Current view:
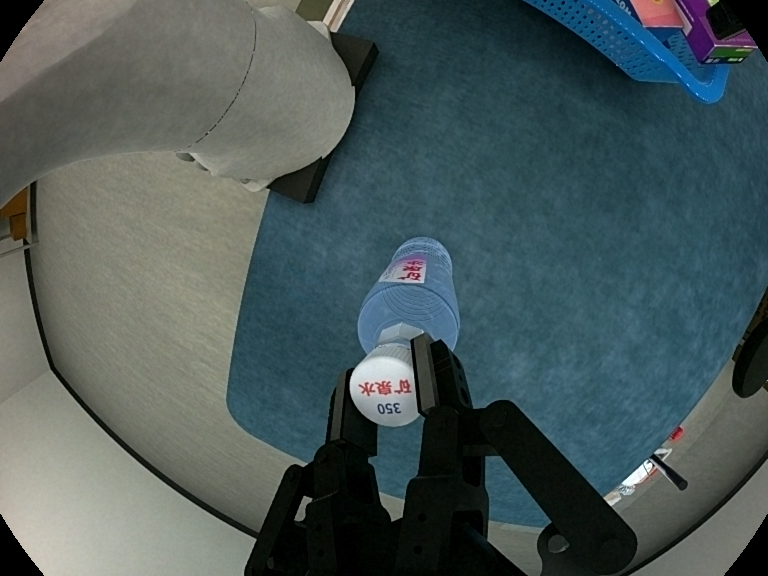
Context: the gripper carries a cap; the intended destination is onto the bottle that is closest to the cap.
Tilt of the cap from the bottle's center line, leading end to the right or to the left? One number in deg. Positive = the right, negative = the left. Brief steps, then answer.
Leading end at [397, 377]
10 mm back along its center line: [390, 387]
If it were straight, that would be at [393, 391]
The difference has a component of 4.0 px to the left
At about 2.38 px/mm, that's 4.0 / 2.38 = 1.7 mm
Its tail end leans asin(1.7 / 10) = 10° that way, so its leading end points to the right
=> 10
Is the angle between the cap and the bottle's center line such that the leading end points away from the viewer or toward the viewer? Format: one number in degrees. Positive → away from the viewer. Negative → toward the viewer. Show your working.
Leading end at [397, 377]
10 mm back along its center line: [390, 387]
If it were straight, that would be at [393, 391]
The difference has a component of 2.7 px toward the viewer
At about 1.83 px/mm, that's 2.7 / 1.83 = 1.5 mm
Its tail end leans asin(1.5 / 10) = 9° that way, so its leading end points away from the viewer
=> 9
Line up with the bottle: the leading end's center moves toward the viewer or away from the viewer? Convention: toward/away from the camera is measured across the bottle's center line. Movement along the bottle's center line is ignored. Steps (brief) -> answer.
Leading end at [397, 377], bottle at [399, 362]
Gap along the axis ≈ 5.9 mm
Pushed straight on, it lands at [398, 370]
Its miss has a component of 8.1 px away from the viewer
Scale that way ≈ 1.78 px/mm
Offset = 8.1 / 1.78 = 4.6 mm
=> Toward
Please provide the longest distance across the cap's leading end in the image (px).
73 px
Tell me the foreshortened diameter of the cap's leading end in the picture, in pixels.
63 px
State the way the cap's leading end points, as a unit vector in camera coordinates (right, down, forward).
[0.31, -0.15, 0.94]
